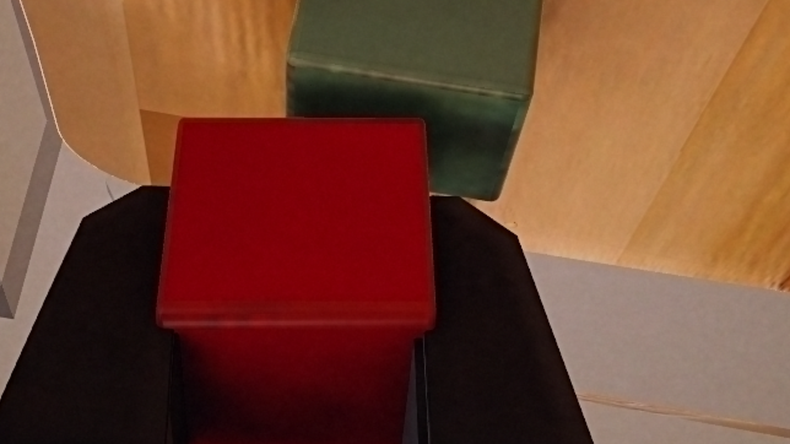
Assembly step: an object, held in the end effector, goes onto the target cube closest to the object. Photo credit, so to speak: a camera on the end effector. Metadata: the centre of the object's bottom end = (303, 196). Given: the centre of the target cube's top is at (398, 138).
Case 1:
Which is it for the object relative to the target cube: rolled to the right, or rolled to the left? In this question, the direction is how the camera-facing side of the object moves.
Left

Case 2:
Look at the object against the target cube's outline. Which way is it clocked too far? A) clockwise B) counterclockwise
B

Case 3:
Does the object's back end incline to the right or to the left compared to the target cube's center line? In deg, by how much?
8 degrees right

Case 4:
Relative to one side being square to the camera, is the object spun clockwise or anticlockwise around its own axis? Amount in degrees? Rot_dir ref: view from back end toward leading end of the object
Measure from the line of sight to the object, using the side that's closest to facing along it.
2 degrees anticlockwise

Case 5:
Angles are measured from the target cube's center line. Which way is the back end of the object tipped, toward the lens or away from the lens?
Toward the lens
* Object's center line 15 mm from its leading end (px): (301, 295)
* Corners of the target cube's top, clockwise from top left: (281, 57), (534, 97), (499, 207), (282, 172)
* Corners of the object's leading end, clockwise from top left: (178, 110), (425, 111), (413, 272), (196, 272)
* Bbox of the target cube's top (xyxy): [281, 57, 534, 207]
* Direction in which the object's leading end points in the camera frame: [-0.01, -0.72, 0.69]
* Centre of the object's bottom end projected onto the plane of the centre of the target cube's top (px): (317, 123)
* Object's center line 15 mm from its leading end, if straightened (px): (281, 311)
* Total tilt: 18 degrees
